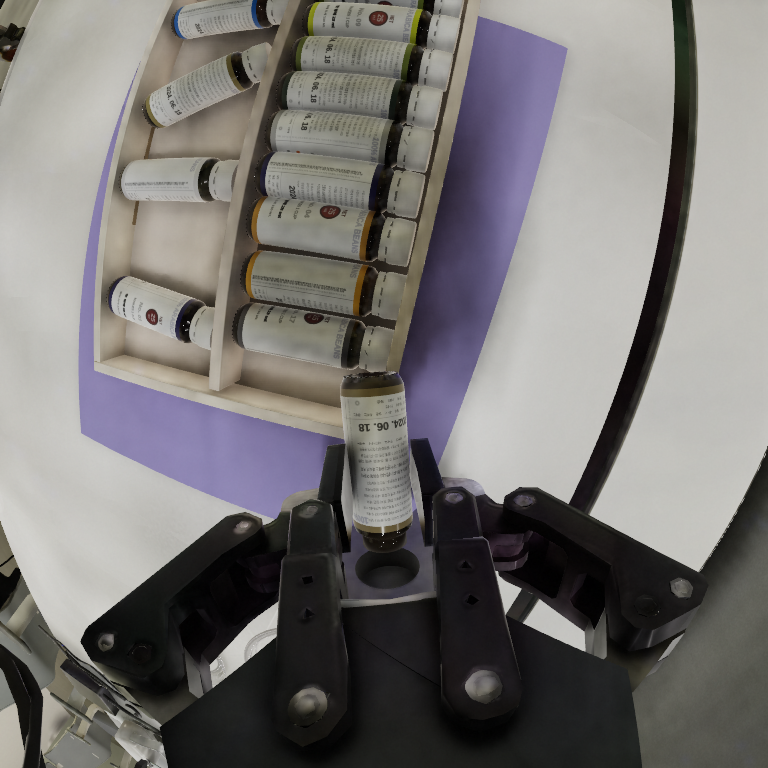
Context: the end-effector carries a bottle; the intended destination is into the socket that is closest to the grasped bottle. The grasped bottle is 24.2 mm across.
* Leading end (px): [384, 541]
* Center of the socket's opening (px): [387, 566]
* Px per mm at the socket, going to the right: 2.3
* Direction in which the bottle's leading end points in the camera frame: [0.08, 0.99, 0.11]
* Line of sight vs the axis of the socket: 47 degrees
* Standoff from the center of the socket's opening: 12.7 mm
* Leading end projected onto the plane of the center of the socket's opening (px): [386, 563]
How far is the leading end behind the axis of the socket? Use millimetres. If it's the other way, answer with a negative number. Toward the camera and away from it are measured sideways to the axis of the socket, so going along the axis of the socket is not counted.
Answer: 1.8
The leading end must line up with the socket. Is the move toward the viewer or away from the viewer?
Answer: Toward
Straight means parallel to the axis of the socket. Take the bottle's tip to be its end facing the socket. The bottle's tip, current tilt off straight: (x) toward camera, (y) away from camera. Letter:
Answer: x
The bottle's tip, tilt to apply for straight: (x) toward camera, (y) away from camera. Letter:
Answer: y
